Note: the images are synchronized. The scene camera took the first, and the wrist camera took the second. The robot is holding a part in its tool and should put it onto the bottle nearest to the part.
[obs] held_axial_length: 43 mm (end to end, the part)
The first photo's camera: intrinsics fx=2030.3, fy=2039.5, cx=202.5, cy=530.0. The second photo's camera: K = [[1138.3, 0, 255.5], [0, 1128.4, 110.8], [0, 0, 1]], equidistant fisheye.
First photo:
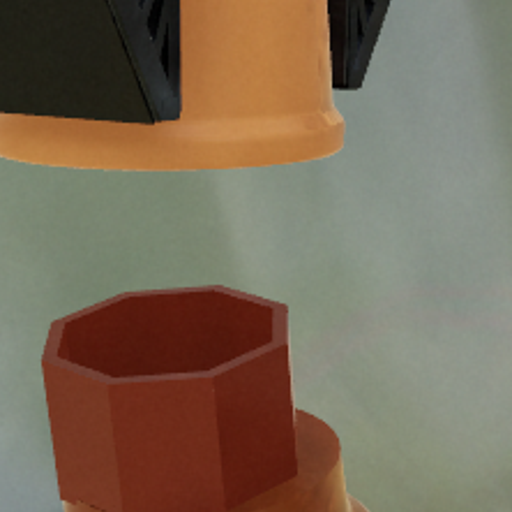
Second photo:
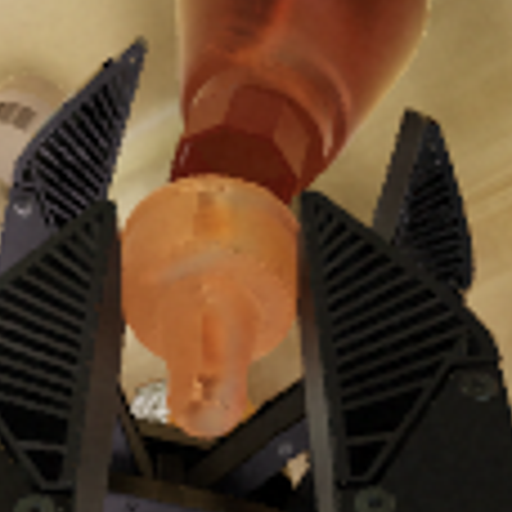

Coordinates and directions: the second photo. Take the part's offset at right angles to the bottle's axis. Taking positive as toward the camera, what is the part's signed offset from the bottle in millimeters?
-2.3 mm
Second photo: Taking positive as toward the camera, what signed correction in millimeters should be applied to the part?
+2.3 mm
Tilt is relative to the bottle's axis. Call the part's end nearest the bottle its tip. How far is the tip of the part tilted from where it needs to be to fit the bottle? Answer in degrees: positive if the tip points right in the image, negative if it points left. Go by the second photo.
-11°
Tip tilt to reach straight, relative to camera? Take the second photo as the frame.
4° toward the camera.
